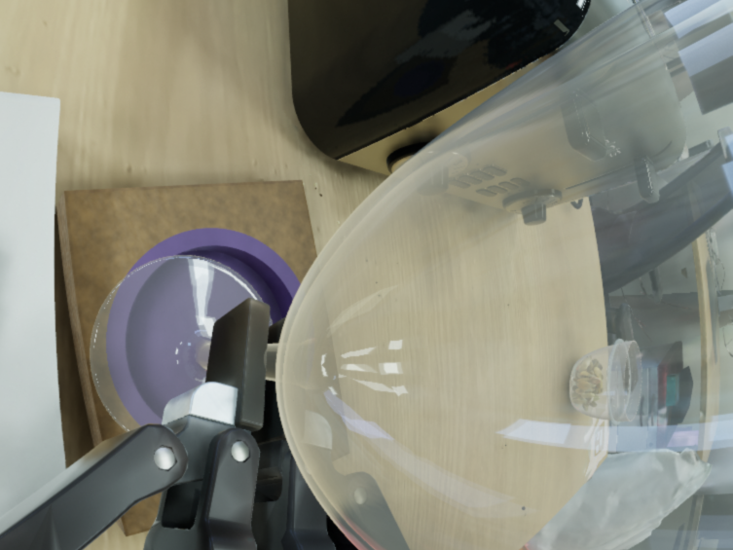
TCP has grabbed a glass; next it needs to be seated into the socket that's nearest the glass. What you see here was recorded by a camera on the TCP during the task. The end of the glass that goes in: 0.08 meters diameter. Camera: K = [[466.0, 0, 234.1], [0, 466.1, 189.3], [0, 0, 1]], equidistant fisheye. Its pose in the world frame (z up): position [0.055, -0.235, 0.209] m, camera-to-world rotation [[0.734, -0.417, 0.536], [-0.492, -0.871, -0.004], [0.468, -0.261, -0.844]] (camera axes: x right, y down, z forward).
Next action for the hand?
Shift the glass 6.4 mm toward the top of the picture and 17.3 mm further from the camera. Then guide it straight in.
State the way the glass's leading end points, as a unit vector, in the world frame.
[0.00, -0.02, -1.00]
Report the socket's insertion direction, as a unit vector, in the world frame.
[0.00, 0.00, -1.00]
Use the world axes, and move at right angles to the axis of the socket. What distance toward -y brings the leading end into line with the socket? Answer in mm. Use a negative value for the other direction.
6.0
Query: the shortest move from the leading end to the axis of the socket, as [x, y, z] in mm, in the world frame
[17.4, -6.0, 0.0]
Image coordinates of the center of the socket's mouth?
(221, 341)
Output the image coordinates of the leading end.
(189, 354)
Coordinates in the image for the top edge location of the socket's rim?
(229, 247)
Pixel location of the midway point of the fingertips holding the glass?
(261, 322)
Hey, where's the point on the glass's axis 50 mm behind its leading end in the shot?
(250, 360)
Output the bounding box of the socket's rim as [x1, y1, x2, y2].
[125, 246, 301, 437]
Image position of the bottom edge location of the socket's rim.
(212, 437)
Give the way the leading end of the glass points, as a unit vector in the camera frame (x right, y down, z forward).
[-0.46, 0.27, 0.85]
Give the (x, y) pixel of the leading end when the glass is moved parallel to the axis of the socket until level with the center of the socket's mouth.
(182, 353)
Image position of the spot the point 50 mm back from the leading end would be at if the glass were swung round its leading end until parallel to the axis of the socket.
(252, 362)
